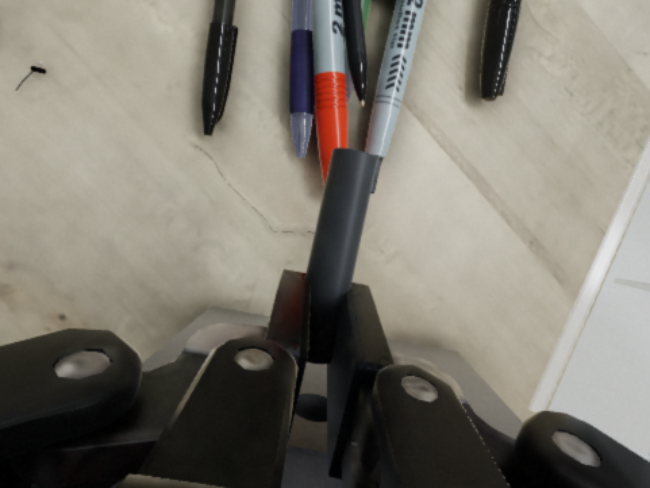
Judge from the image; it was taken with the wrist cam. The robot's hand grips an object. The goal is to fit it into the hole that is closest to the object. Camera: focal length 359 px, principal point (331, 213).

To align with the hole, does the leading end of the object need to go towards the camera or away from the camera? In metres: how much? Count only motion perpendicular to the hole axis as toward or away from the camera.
0.0051 m away
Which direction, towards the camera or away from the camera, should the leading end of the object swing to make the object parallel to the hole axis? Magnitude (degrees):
1° away
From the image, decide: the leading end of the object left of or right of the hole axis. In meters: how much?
0.0029 m left
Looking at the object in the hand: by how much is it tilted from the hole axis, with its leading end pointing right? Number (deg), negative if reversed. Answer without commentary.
-1
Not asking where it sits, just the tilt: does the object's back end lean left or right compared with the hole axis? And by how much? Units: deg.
1° right
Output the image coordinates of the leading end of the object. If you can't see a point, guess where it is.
(312, 354)
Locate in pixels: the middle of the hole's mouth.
(314, 406)
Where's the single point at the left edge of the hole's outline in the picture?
(290, 401)
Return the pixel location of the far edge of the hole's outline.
(316, 394)
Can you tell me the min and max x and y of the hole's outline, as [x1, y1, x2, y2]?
[290, 393, 338, 422]
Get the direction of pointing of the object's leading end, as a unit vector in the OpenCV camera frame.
[-0.21, 0.98, 0.00]
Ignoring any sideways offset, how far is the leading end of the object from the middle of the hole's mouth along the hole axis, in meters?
0.0153 m
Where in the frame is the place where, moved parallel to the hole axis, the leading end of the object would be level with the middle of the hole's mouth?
(301, 415)
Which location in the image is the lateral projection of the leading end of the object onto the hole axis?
(325, 348)
